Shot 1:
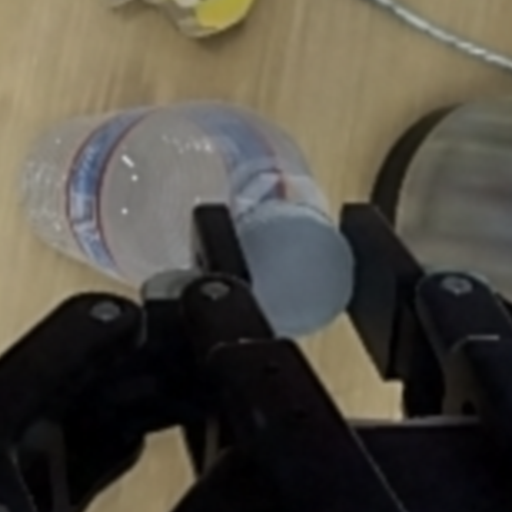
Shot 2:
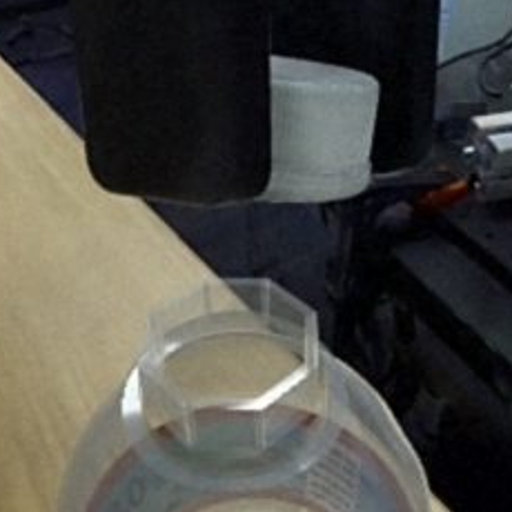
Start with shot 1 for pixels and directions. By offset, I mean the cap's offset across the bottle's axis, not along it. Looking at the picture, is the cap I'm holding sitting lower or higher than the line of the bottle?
lower
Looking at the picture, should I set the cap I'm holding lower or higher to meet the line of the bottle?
higher
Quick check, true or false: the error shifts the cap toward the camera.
True
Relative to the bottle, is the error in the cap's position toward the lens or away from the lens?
Toward the lens
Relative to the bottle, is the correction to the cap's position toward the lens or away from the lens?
Away from the lens
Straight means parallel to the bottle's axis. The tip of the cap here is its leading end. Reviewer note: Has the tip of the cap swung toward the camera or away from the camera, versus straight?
The tip has swung 17° away from the camera.
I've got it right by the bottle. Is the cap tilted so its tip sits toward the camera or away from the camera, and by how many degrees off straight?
Tip away from the camera, 17°
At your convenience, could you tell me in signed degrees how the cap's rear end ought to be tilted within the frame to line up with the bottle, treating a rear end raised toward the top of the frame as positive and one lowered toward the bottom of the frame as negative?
+12°
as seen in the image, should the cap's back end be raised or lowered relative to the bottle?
it should be raised.
